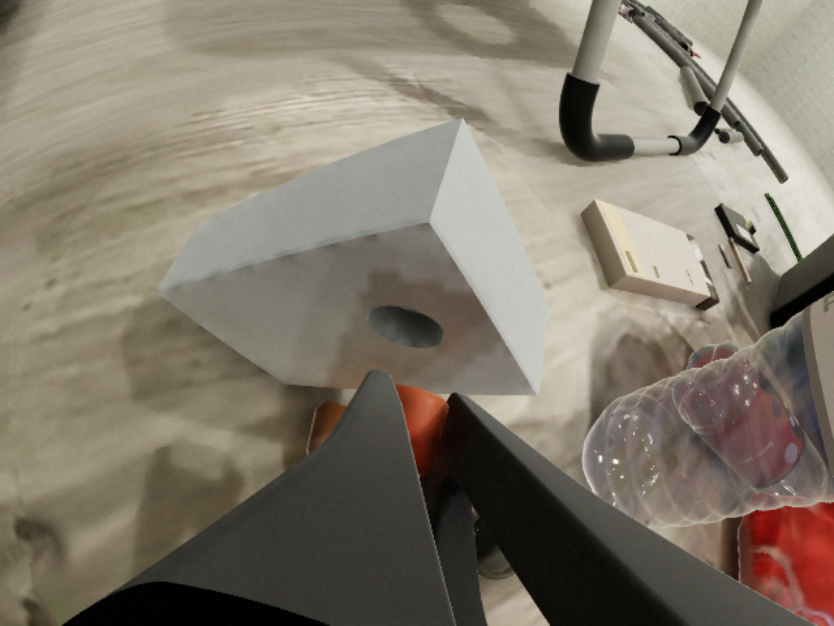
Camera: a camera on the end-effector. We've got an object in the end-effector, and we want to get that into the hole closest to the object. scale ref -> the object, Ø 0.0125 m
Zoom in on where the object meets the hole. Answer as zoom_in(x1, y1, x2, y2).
zoom_in(330, 260, 560, 490)
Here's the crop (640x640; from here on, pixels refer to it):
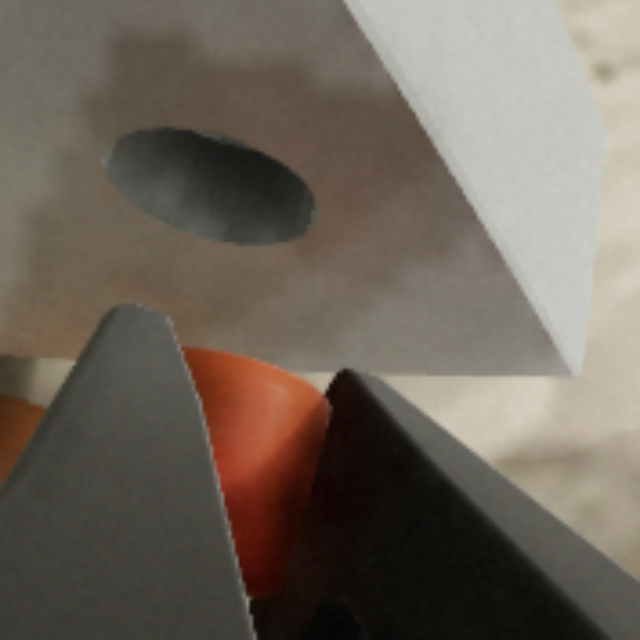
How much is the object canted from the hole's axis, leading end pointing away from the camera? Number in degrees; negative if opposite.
-5
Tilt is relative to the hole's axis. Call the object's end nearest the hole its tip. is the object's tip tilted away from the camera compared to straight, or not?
no
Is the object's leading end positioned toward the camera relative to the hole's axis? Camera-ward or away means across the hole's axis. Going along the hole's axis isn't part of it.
No
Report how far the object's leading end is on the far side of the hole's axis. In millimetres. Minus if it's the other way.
2
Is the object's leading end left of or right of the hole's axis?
Right
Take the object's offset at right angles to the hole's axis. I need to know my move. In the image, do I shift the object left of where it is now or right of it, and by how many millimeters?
Left of it, 5 mm
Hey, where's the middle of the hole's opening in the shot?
[209, 191]
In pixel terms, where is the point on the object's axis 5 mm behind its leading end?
[218, 450]
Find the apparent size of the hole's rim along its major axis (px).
223
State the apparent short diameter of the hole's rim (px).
103
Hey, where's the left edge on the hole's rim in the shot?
[102, 160]
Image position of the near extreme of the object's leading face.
[249, 352]
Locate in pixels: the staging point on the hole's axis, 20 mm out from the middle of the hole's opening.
[124, 477]
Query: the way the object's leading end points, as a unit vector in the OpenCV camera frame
[0.25, -0.87, 0.42]
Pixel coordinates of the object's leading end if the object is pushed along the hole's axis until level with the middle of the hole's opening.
[278, 223]
